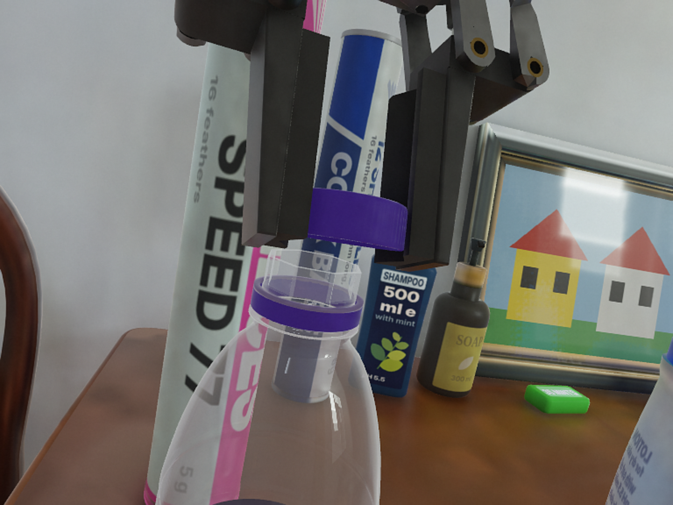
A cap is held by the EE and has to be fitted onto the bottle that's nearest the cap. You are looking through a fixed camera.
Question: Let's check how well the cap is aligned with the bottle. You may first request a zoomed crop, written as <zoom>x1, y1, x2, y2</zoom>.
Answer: <zoom>190, 120, 430, 360</zoom>
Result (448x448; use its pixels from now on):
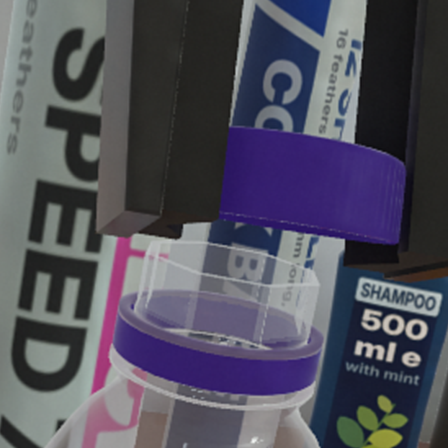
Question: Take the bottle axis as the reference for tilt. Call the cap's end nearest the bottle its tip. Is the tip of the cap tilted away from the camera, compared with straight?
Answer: No
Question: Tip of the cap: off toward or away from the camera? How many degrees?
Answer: Toward, 10°
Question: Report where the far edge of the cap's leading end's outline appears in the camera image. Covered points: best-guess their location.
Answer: (284, 230)
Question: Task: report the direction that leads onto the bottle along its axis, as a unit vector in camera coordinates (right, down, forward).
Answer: [-0.19, 0.97, 0.17]
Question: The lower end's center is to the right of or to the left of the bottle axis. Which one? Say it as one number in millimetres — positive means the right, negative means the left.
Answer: 6.9
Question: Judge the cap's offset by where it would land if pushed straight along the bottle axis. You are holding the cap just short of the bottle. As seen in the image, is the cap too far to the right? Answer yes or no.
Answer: Yes
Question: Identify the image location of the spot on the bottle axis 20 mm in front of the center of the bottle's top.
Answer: (258, 129)
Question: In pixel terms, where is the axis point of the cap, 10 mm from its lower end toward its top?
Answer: (298, 160)
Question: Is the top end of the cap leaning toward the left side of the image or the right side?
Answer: Left side
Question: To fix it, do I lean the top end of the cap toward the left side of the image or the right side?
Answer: Right side
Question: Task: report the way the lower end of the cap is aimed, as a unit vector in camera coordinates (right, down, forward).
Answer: [-0.16, 0.99, -0.01]
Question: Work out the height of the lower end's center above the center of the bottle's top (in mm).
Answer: 6.9 mm
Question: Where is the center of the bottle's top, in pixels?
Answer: (233, 262)
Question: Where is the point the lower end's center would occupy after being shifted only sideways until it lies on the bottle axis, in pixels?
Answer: (241, 217)
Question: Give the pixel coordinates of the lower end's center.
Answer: (287, 227)
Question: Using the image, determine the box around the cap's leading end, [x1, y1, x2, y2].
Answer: [177, 208, 398, 244]
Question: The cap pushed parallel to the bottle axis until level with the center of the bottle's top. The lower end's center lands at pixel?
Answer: (278, 272)
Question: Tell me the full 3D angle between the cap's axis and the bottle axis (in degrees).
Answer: 11°
